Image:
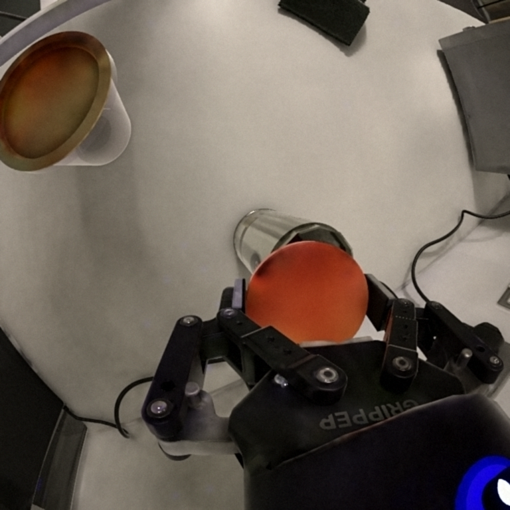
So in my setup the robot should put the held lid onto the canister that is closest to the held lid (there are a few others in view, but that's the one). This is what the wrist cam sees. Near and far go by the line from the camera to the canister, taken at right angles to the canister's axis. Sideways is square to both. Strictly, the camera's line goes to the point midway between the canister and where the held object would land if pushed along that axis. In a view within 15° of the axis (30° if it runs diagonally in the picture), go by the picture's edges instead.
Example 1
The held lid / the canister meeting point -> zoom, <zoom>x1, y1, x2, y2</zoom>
<zoom>150, 160, 400, 410</zoom>
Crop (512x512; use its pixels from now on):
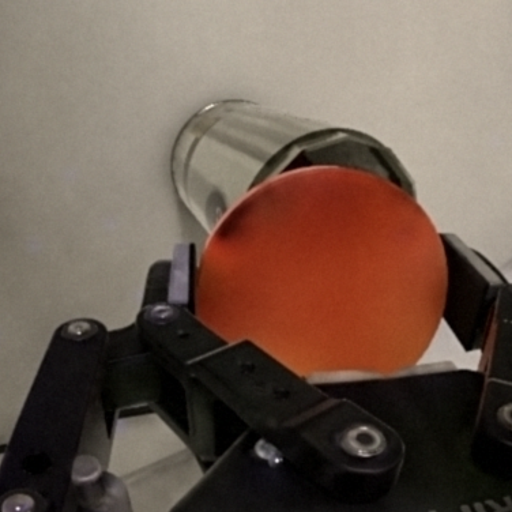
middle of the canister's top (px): (341, 233)
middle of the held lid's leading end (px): (320, 290)
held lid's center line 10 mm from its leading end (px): (327, 302)
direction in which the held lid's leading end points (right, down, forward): [-0.02, -0.15, 0.99]
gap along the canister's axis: 25 mm
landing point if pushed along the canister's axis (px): (289, 261)
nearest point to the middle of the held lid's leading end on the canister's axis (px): (378, 257)
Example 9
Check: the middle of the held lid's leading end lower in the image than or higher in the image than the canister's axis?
lower
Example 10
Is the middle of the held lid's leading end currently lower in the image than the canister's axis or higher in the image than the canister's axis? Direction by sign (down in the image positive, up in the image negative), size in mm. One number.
19
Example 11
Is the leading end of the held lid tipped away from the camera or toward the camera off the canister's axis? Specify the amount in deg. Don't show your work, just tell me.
15° away
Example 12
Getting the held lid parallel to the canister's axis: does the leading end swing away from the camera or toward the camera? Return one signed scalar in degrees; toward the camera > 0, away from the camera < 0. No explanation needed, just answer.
15
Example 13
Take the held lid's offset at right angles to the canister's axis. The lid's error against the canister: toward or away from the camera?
Toward
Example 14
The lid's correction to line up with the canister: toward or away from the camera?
Away
